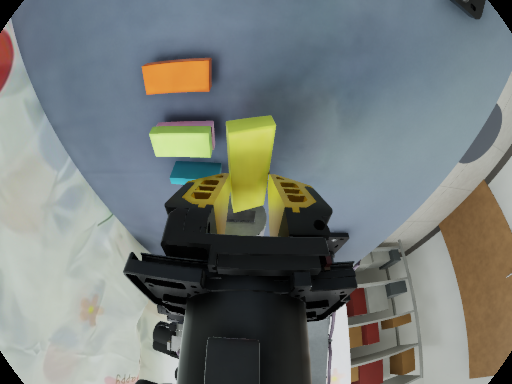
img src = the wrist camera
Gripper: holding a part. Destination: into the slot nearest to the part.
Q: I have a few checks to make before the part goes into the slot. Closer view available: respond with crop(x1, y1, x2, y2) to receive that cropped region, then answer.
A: crop(170, 90, 330, 250)
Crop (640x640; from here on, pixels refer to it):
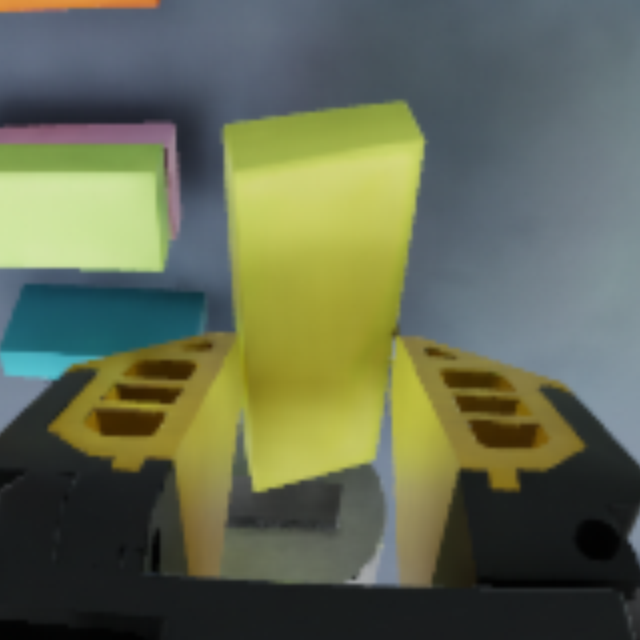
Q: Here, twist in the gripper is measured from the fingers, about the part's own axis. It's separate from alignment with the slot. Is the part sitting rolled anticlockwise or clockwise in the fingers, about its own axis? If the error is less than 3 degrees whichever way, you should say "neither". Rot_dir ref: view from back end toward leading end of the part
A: Anticlockwise
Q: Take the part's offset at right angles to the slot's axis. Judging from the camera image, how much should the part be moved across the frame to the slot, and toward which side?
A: 8 mm toward the left
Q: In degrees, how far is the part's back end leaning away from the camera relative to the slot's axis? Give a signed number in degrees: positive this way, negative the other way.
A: -4.1
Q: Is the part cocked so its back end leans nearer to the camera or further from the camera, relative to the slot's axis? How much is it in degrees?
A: Nearer, 4.1 degrees
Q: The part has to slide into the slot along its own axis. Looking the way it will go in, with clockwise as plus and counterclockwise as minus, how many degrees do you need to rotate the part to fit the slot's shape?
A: +18.8°
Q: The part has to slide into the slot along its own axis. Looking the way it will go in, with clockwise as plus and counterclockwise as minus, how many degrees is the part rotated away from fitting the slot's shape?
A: -18.8°
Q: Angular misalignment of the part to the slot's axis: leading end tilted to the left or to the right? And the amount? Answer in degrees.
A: Right, 0.8 degrees
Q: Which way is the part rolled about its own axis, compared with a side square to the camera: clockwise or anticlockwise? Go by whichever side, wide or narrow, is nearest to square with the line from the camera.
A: Anticlockwise
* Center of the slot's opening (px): (276, 504)
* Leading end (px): (310, 456)
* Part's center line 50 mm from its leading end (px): (317, 318)
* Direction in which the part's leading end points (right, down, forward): [-0.06, 0.57, 0.82]
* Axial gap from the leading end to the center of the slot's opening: 22 mm
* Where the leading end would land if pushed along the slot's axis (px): (307, 505)
